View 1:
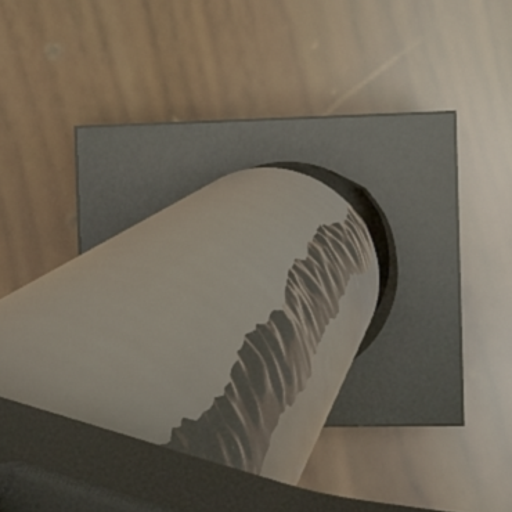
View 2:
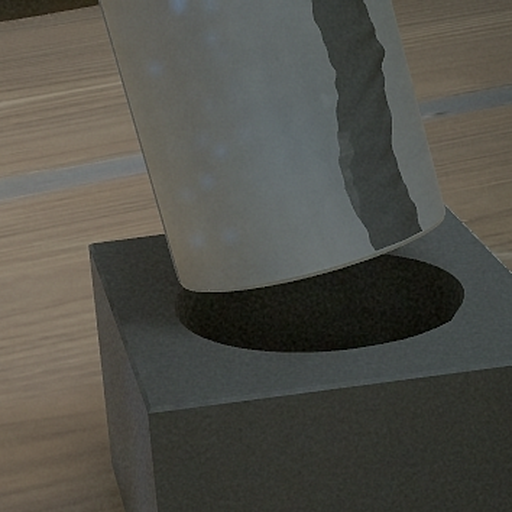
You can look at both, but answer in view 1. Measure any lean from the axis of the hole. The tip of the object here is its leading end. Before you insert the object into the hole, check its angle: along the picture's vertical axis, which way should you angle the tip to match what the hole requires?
Down

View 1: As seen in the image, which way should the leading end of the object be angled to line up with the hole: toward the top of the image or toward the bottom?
bottom

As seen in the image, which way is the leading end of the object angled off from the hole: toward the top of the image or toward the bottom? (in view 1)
top

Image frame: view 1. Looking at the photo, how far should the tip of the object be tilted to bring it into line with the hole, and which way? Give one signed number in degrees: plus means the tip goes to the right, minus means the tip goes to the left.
-9.3°

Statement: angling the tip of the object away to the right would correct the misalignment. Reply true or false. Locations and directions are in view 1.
false

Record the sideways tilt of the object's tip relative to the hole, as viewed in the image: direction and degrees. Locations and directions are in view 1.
Right, 9.3°

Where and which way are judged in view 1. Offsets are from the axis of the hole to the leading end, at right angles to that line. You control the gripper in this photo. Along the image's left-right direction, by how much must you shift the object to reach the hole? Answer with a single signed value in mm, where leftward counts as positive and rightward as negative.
-3.1 mm

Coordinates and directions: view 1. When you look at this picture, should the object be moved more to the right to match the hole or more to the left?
right
